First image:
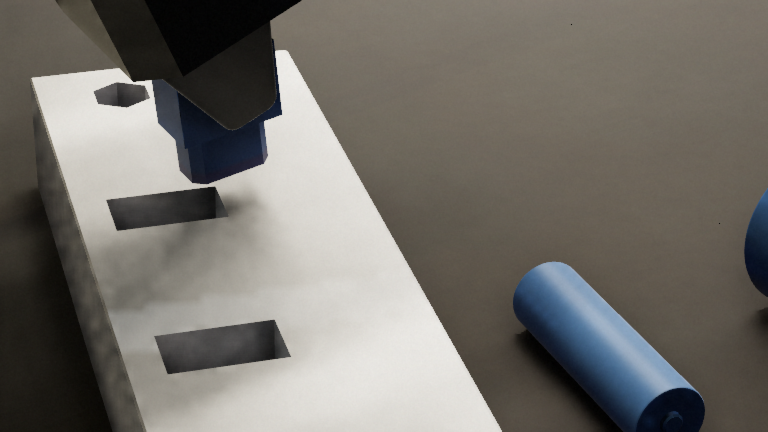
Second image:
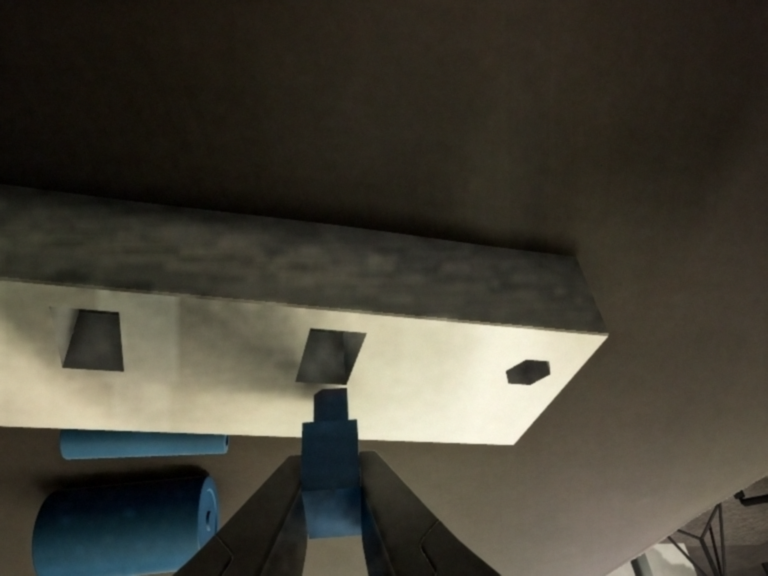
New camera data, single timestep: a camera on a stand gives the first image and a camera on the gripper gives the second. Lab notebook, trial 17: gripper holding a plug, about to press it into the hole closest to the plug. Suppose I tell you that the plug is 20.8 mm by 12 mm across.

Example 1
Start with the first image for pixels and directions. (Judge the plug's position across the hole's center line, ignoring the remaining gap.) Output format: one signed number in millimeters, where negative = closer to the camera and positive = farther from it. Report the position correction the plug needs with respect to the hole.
-5.0
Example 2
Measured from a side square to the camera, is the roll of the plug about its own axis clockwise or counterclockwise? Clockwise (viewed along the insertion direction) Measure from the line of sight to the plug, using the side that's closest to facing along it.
counterclockwise
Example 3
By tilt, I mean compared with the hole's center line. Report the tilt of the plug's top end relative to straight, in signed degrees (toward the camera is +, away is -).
+4°
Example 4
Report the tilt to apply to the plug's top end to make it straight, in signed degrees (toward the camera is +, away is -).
-4°
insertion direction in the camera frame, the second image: [-0.10, -0.75, 0.66]
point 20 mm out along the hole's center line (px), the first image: x=162, y=115
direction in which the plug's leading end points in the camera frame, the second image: [-0.07, -0.68, 0.73]
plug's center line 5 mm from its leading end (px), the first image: x=223, y=143
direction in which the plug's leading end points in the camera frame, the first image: [0.07, 0.83, 0.55]
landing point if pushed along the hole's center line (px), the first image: x=227, y=193
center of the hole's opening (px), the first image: x=166, y=208
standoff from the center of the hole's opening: 6.2 mm
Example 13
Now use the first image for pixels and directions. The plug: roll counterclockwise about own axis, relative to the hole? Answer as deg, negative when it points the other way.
15
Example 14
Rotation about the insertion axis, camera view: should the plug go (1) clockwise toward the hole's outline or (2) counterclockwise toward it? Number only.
1
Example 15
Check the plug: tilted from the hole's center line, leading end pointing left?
no
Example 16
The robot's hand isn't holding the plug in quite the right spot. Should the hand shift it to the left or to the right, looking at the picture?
It should shift it to the left.
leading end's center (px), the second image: x=332, y=409
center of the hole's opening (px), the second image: x=329, y=358
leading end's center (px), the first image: x=226, y=165
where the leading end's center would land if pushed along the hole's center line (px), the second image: x=331, y=387
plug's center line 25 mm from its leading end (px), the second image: x=333, y=506
